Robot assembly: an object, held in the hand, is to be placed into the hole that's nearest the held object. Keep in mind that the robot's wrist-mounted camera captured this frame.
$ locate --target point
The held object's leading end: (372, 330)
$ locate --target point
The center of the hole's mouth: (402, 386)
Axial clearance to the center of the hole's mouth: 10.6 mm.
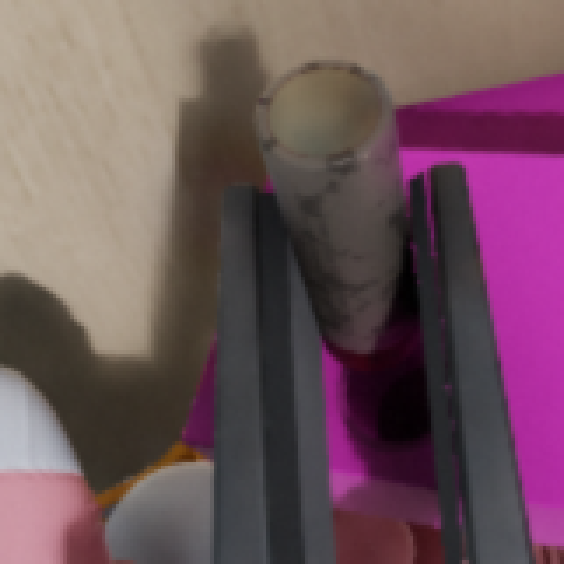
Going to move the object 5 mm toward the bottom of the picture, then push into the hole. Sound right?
No. Swing the object's back end 14° left, pivoting on its leading end. Then make that move, and push it straight in.
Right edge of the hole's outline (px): (459, 379)
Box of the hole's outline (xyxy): [346, 332, 459, 442]
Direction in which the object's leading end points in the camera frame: [0.09, 0.59, 0.80]
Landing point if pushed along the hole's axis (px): (396, 358)
